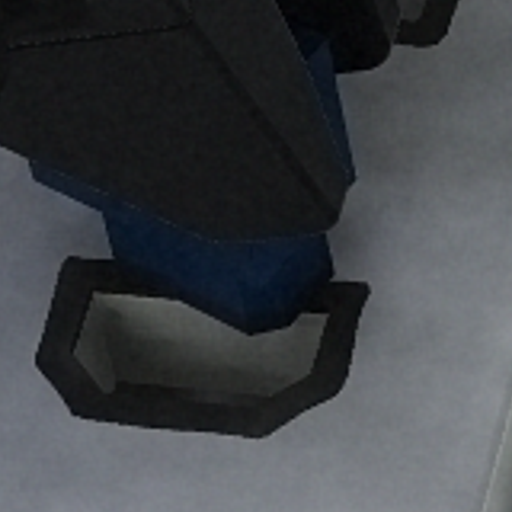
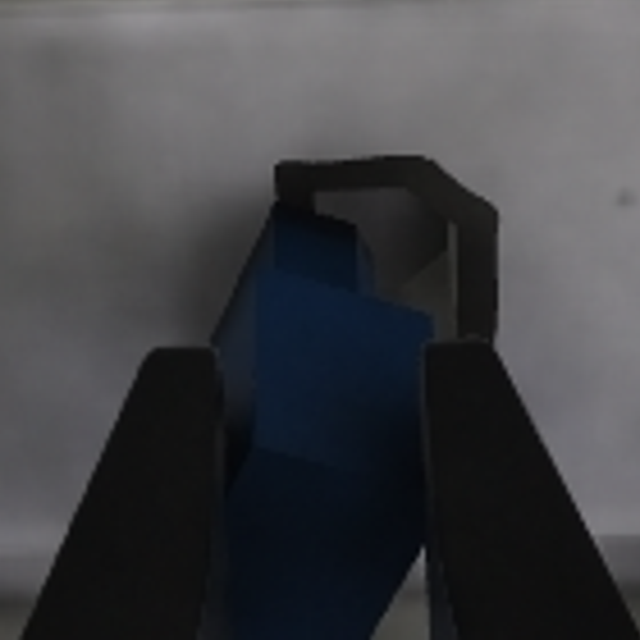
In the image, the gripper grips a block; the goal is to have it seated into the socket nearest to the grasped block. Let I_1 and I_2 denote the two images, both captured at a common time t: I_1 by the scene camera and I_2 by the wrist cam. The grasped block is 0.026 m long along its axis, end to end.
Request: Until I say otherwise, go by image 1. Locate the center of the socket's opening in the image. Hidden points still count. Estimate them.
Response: (194, 346)

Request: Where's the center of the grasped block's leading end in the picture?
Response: (214, 266)

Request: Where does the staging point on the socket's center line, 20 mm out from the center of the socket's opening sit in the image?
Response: (151, 170)

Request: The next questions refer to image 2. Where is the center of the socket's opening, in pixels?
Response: (387, 293)

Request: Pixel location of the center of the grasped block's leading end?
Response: (287, 304)

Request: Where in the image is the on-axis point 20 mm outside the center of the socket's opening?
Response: (399, 505)

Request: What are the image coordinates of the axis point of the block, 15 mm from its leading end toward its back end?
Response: (287, 459)

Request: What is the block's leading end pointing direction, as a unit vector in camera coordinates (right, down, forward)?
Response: [-0.01, -0.52, 0.86]

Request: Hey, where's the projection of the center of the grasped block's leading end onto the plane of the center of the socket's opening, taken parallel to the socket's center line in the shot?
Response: (287, 296)

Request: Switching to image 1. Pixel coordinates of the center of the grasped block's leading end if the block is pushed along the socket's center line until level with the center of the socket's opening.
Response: (216, 273)
